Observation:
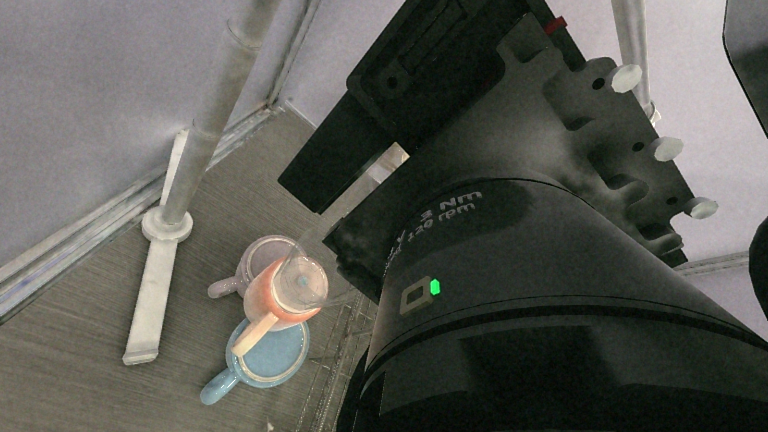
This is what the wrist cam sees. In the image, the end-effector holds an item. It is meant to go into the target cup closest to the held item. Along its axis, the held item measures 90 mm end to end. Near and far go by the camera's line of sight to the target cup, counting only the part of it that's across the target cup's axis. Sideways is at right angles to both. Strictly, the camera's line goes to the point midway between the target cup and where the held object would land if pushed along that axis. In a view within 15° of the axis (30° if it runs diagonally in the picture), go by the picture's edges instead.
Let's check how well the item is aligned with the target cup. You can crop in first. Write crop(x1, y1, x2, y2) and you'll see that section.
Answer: crop(230, 180, 400, 350)
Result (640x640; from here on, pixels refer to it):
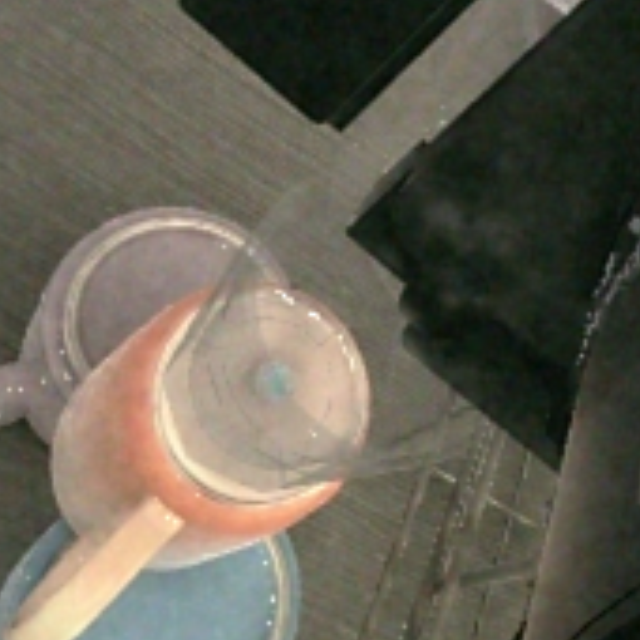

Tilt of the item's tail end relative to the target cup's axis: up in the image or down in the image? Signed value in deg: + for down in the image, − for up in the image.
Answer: +1.3

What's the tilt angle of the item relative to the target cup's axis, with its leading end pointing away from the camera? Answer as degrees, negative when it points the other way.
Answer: +1.4

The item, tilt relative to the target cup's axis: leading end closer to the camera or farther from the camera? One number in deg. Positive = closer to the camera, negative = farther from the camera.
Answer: -1.4
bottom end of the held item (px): [448, 237]
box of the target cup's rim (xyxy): [258, 172, 517, 451]
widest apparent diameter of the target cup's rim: 289 px
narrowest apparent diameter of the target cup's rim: 248 px
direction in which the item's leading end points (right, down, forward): [-0.62, 0.39, 0.68]
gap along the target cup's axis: 32.1 mm
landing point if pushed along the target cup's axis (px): [384, 279]
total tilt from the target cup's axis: 1.9°
